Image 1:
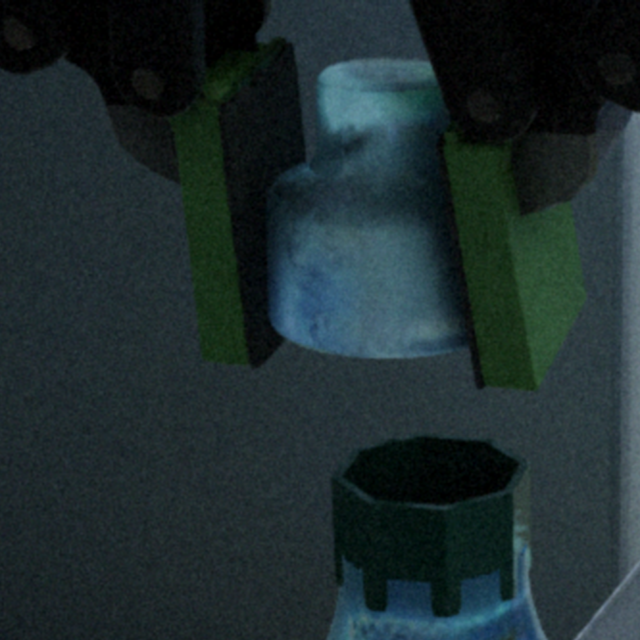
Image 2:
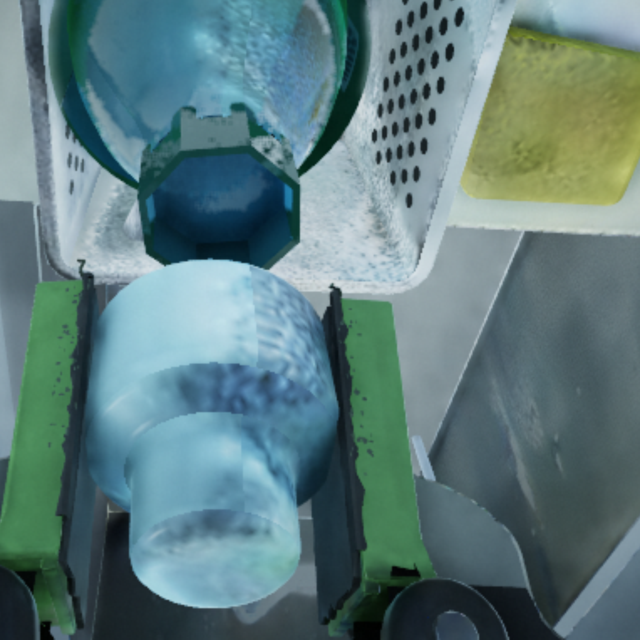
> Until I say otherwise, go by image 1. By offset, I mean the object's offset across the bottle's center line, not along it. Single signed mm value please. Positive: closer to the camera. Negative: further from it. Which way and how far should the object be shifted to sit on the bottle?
-5.6

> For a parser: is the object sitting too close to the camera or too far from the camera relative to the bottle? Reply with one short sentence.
It is too close to the camera.

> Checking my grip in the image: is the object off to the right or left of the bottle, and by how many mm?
Left, 4.9 mm

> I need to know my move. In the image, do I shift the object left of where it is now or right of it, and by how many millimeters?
Right of it, 4.9 mm
